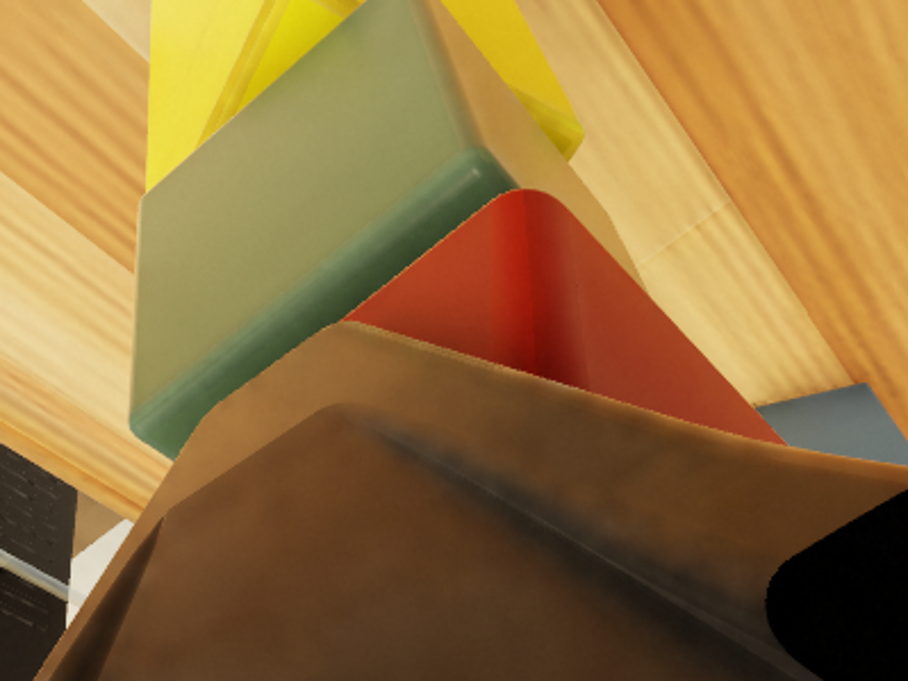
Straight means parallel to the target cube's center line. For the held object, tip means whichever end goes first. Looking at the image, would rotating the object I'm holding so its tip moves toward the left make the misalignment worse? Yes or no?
No
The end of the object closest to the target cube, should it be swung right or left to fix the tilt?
It should be swung left.
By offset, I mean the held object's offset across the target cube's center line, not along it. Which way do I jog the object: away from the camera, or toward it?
away
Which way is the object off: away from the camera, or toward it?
toward
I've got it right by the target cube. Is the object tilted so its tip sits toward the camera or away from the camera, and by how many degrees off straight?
Tip away from the camera, 3.2°
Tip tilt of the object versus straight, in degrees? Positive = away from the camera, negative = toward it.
+3.2°
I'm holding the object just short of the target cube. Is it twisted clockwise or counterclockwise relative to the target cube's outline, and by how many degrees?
Counterclockwise, 4.9 degrees.
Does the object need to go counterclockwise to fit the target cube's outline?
No
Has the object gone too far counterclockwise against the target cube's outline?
Yes
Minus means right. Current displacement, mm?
-3.5 mm
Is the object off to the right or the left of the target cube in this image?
The right
